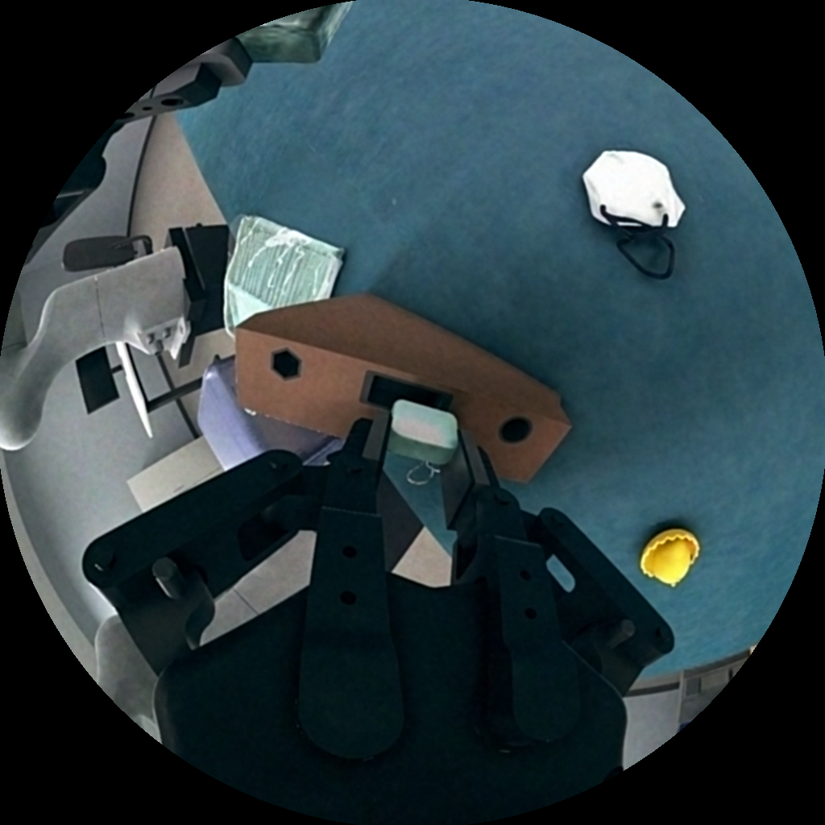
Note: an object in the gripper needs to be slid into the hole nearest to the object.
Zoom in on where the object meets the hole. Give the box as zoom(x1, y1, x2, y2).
zoom(330, 290, 550, 510)
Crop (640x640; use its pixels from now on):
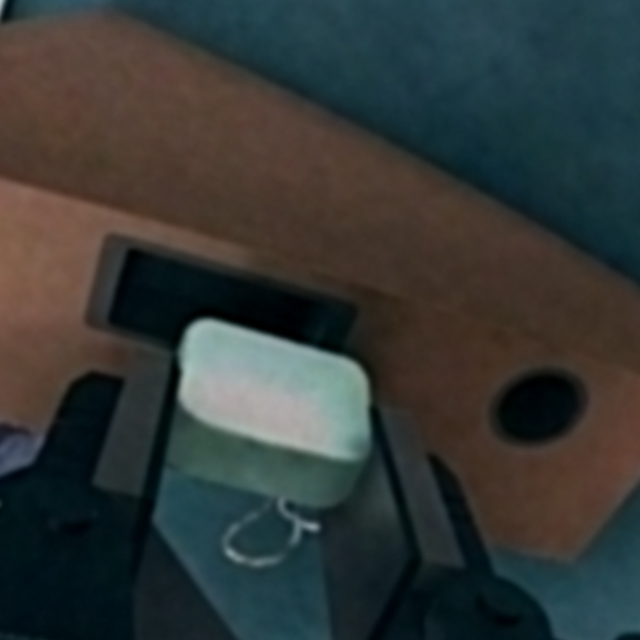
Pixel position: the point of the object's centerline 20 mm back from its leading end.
(263, 456)
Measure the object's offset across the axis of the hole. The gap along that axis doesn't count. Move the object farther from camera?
No
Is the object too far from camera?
Yes
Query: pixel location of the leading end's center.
(270, 365)
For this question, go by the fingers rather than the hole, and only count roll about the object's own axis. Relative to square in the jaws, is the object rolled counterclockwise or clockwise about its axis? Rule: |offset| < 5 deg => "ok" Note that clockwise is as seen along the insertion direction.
ok
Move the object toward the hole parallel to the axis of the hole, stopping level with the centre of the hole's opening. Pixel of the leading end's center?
(270, 350)
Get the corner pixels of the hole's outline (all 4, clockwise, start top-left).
(127, 245), (336, 306), (303, 379), (106, 323)
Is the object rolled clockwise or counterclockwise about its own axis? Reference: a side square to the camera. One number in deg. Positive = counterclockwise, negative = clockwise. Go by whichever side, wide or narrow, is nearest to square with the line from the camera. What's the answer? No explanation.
-14
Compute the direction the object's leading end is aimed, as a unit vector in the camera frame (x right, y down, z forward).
[0.07, -0.57, 0.82]
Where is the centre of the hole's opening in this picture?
(219, 315)
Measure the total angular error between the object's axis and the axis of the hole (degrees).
2 deg
